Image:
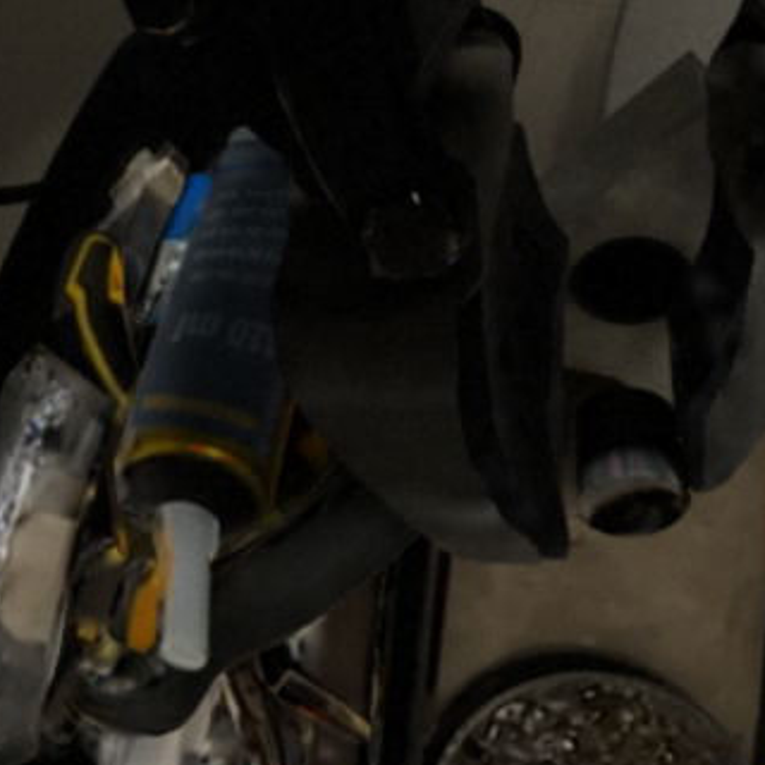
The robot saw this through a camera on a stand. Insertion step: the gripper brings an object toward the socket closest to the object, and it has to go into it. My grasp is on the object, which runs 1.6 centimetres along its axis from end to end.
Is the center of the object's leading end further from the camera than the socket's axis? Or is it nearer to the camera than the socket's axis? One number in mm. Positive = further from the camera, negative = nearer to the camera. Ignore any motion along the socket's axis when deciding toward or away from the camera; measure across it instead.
-4

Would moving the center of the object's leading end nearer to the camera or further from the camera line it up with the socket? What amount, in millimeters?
4 mm further

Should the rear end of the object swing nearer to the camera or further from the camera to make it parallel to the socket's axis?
Further

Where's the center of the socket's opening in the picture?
(632, 282)

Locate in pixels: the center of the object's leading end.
(623, 419)

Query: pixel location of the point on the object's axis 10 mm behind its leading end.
(629, 473)

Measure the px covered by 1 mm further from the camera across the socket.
4.5

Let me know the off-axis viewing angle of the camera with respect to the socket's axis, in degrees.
40

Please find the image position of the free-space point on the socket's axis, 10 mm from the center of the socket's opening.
(636, 322)

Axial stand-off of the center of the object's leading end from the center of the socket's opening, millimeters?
34 mm

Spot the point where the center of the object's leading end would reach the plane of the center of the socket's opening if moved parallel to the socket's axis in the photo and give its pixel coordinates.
(611, 267)

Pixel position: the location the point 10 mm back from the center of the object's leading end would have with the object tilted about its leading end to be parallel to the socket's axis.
(629, 476)

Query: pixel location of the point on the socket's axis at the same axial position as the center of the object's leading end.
(649, 434)
